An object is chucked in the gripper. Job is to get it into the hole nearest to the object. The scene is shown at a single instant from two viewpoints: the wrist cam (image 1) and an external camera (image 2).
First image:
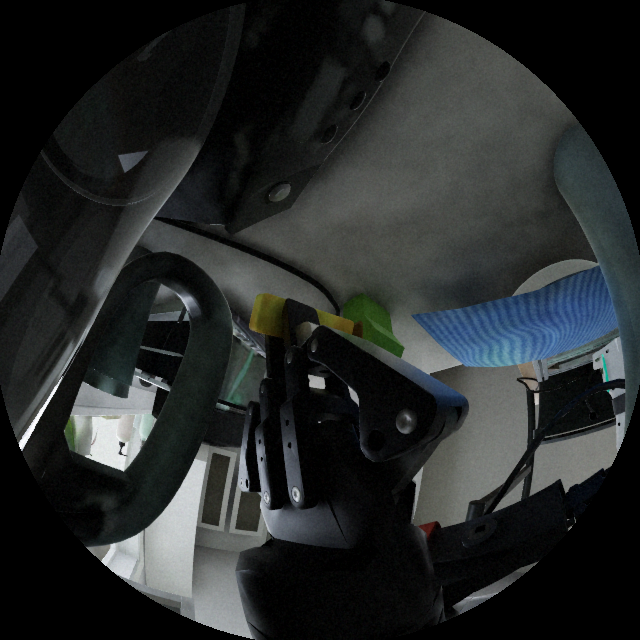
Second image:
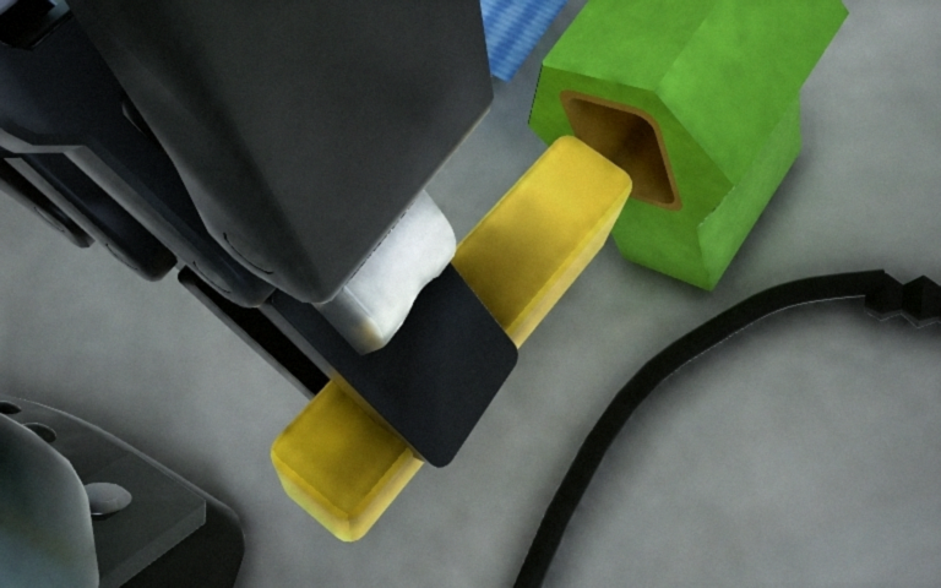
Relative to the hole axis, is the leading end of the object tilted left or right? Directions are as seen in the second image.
Right
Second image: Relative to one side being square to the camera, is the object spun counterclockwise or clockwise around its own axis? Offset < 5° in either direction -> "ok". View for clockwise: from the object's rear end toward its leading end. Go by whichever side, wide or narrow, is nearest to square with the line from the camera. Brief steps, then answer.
Across its leading end, its midline runs from (555, 163) to (622, 209)
Square to the camera, that would run from (557, 159) to (619, 213)
So it's rolled about 11° counterclockwise
Answer: Counterclockwise
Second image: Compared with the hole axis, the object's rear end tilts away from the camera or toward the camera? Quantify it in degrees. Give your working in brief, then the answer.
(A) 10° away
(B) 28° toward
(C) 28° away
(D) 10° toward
If it were straight, the object would be seen about 65° from end-on
It's seen about 55° from end-on
Its rear end leans 65 - 55 = 10° toward the camera, so its leading end points away from the camera
Answer: D
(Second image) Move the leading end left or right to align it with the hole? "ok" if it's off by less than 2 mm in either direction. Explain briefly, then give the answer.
Leading end at (588, 186), hole at (622, 153)
Gap along the axis ≈ 9.3 mm
Pushed straight in, it lands at (615, 148)
Its miss has a component of 8.3 px left
Scale that way ≈ 5.39 px/mm
Offset = 8.3 / 5.39 = 1.5 mm
Answer: ok
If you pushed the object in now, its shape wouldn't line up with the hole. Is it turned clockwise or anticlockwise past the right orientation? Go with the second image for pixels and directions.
It's turned clockwise past it.
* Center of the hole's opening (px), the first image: (352, 339)
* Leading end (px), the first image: (346, 335)
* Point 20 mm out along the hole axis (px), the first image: (334, 329)
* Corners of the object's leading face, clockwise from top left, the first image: (342, 320), (355, 321), (349, 351), (336, 348)
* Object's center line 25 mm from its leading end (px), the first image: (320, 328)
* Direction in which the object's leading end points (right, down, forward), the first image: [0.78, 0.23, 0.59]
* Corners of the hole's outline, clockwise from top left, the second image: (563, 95), (650, 117), (677, 207), (598, 182)
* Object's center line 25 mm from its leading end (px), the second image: (508, 277)
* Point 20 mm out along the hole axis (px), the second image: (563, 235)
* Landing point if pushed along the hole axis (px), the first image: (354, 339)
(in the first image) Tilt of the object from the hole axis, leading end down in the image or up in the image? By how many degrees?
Up, 10°
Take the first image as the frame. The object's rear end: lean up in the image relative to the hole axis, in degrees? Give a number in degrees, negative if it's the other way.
-10
